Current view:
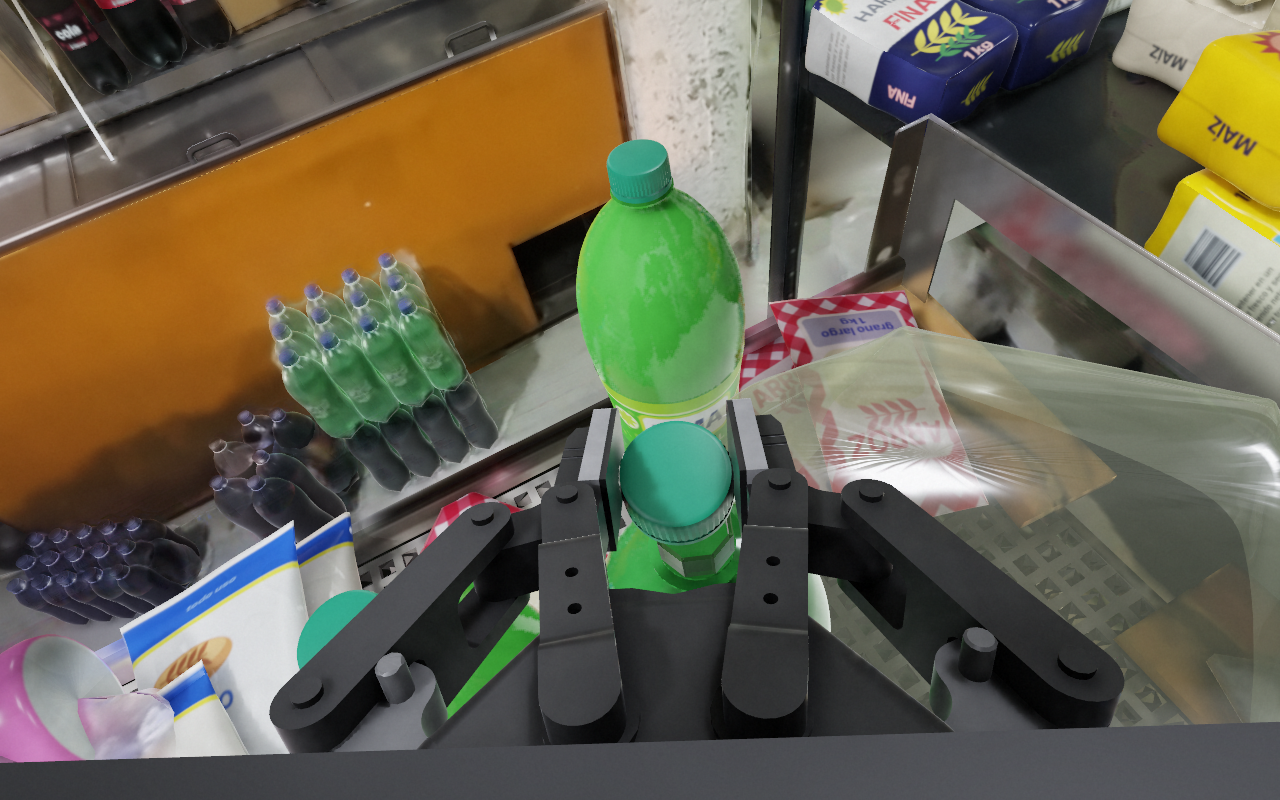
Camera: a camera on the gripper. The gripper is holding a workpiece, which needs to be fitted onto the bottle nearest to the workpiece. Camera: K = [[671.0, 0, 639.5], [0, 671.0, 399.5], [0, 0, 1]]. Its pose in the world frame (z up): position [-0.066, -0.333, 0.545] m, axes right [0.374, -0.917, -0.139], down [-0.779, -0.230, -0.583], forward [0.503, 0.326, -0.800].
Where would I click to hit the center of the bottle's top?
(693, 524)
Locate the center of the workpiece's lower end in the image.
(678, 490)
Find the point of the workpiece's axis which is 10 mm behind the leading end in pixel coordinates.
(676, 479)
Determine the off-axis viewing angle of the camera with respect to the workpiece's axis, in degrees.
19
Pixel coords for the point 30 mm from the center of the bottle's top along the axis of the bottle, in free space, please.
(685, 478)
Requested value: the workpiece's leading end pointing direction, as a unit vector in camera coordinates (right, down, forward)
[0.11, 0.44, 0.89]
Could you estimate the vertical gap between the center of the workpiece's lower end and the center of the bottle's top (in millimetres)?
27
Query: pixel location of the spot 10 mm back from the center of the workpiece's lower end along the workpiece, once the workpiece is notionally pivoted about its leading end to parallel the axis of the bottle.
(675, 473)
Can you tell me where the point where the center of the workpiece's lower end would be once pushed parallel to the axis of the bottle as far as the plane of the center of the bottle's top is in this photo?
(686, 530)
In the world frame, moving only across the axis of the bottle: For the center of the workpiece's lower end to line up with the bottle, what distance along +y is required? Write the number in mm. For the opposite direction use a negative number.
-1
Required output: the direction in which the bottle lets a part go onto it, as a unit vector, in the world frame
[0.00, 0.00, -1.00]
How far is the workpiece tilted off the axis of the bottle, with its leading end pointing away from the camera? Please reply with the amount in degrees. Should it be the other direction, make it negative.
10
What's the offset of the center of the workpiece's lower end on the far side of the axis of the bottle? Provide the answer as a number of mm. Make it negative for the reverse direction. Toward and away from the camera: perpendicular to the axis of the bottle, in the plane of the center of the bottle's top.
-2
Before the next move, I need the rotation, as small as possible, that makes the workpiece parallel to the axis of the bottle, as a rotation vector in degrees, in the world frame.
[-5, 9, 0]
